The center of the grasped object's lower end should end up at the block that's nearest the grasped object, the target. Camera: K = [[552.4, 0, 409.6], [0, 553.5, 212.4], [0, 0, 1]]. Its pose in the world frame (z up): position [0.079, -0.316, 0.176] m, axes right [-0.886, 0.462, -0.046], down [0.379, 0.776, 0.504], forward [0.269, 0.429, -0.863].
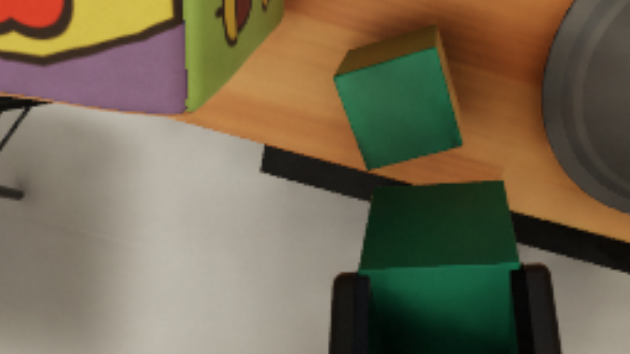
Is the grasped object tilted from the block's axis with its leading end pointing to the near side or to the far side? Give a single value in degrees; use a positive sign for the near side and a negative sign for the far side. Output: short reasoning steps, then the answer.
If it were straight, the grasped object would be seen about 33° from end-on
It's seen about 36° from end-on
Its back end leans 36 - 33 = 3° to the far side, so its leading end points to the near side
=> 3
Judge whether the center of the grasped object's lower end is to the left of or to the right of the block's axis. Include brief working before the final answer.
Leading end at (441, 235), block at (399, 113)
Gap along the axis ≈ 34.9 mm
Pushed straight on, it lands at (441, 170)
Its miss has a component of 46.2 px right
Scale that way ≈ 3.51 px/mm
Offset = 46.2 / 3.51 = 13.2 mm
=> right
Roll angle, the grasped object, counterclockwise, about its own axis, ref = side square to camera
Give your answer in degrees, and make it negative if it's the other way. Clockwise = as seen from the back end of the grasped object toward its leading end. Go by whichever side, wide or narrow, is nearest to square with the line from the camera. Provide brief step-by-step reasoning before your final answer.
Across its leading end, its midline runs from (380, 238) to (504, 232)
Square to the camera, that would run from (380, 235) to (504, 234)
So it's rolled about 3° counterclockwise
=> 3
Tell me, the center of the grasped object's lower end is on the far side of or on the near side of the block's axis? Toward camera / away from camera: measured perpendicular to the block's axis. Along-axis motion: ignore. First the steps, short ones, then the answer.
Leading end at (441, 235), block at (399, 113)
Gap along the axis ≈ 34.9 mm
Pushed straight on, it lands at (441, 170)
Its miss has a component of 54.6 px to the far side
Scale that way ≈ 3.26 px/mm
Offset = 54.6 / 3.26 = 16.7 mm
=> far side
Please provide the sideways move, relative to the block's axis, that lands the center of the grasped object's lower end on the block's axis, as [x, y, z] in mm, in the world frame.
[2.7, -21.1, 0.0]
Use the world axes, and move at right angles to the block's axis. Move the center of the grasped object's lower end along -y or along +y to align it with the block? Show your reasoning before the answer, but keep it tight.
Move right ≈ -13.2 mm, along [-0.86, 0.51, 0.00]
Move to the far side ≈ -16.8 mm, along [0.51, 0.86, 0.00]
y: -13.2 × 0.51 + -16.8 × 0.86 = -21.2 mm
=> -y
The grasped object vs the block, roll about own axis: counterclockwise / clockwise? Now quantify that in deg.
12 degrees clockwise
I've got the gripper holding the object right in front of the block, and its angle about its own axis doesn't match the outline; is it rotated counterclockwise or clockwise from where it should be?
It's rotated 12° clockwise from where it should be.
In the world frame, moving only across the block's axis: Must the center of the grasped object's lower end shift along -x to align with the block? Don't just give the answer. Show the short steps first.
Move right ≈ -13.2 mm, along [-0.86, 0.51, 0.00]
Move to the far side ≈ -16.8 mm, along [0.51, 0.86, 0.00]
x: -13.2 × -0.86 + -16.8 × 0.51 = 2.8 mm
=> no
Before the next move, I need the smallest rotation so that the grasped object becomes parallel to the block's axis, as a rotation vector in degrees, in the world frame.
[3, -1, 0]
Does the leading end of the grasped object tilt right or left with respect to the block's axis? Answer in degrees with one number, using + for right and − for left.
0
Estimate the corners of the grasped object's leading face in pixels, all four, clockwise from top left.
(373, 186), (504, 178), (504, 279), (387, 284)
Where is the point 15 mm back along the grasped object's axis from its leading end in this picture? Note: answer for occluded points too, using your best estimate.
(442, 276)
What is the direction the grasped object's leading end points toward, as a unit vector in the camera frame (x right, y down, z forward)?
[0.04, -0.55, 0.83]
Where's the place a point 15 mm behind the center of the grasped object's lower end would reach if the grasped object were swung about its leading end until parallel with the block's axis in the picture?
(442, 272)
